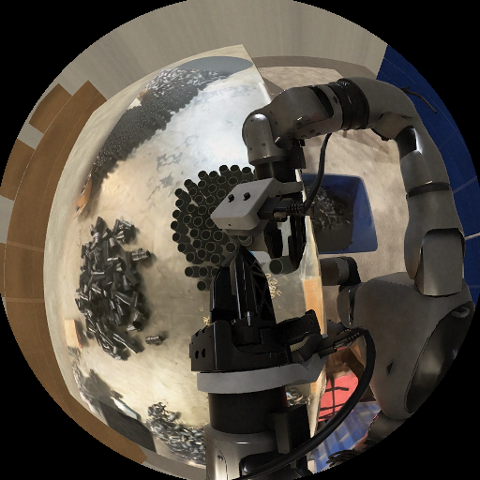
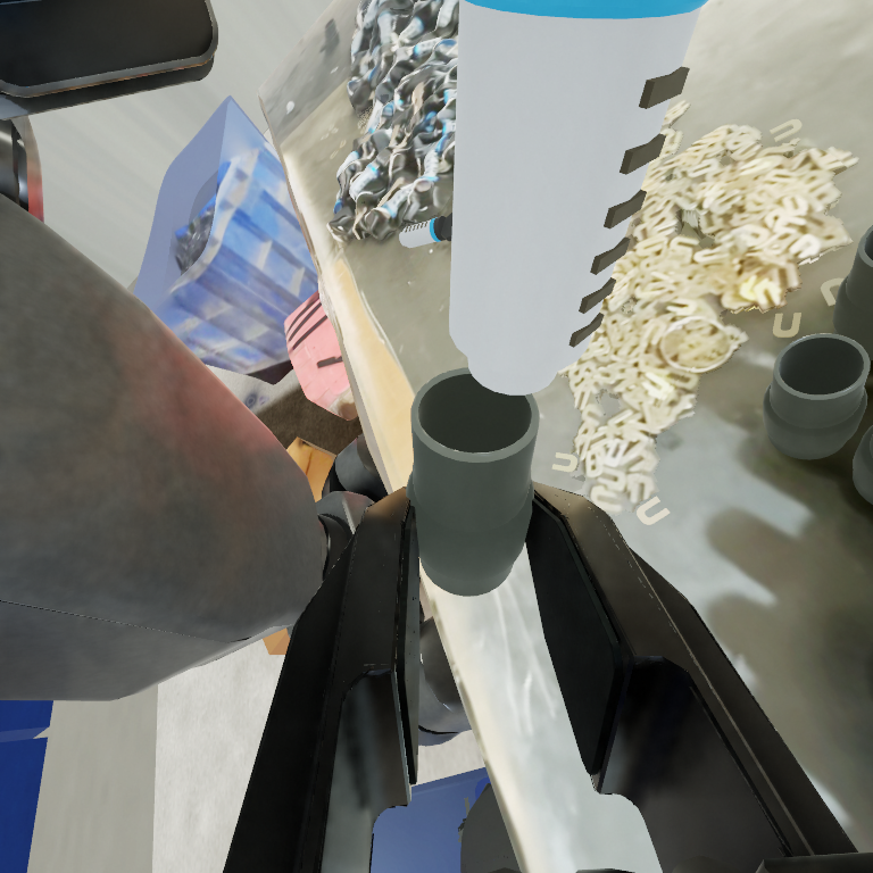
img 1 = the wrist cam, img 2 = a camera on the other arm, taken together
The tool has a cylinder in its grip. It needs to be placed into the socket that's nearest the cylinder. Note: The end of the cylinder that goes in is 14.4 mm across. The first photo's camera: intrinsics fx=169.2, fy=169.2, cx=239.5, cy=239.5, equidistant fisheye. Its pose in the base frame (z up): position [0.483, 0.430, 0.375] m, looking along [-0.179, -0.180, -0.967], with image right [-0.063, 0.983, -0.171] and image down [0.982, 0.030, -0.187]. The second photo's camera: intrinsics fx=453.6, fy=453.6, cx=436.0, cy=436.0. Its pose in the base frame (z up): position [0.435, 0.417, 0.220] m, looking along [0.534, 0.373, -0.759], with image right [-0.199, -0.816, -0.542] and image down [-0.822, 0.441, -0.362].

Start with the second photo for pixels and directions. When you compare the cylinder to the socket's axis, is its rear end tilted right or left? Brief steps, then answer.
Leading end at [512, 363]
20 mm back along its center line: [545, 171]
If it were straight, that would be at [534, 167]
The difference has a component of 11.2 px right
At about 12.78 px/mm, that's 11.2 / 12.78 = 0.9 mm
Its rear end leans asin(0.9 / 20) = 3° that way, so its leading end points left
=> Right
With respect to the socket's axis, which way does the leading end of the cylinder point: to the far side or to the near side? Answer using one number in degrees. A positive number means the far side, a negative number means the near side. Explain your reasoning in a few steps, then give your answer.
Leading end at [512, 363]
20 mm back along its center line: [545, 171]
If it were straight, that would be at [534, 167]
The difference has a component of 3.6 px to the near side
At about 4.47 px/mm, that's 3.6 / 4.47 = 0.8 mm
Its rear end leans asin(0.8 / 20) = 2° that way, so its leading end points to the far side
=> 2
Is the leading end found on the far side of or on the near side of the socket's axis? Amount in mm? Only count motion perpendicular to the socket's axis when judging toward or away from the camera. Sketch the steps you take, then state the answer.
The second photo: leading end at [512, 363], socket at [474, 408]
The first photo: leading end at [266, 257], socket at [275, 266]
Let g be the gap along the axis, d the offset away from the second photo's camera, and s the offset to the right in the second photo
s ≈ 4.5 mm
In the second photo it looks 5.1 mm out along the axis: 0.71 g + 0.7 d - 0.03 s = 5.1
In the first photo it looks -12.2 mm across the axis (down is positive): 0.87 d - 0.5 s = -12.2
Solving: g = 18.6 mm, d = -11.4 mm
=> 11.4 mm to the near side
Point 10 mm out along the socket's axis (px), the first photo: [271, 267]
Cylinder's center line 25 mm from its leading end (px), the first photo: [252, 258]
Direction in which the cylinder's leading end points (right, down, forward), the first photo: [0.71, 0.07, 0.70]
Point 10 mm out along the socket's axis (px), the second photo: [477, 358]
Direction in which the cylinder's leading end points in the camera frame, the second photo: [-0.01, 0.63, 0.77]
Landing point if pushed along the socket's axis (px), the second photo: [500, 466]
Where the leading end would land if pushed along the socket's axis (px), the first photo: [274, 256]
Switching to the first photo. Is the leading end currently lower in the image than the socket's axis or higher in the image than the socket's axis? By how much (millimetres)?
12.3 mm higher
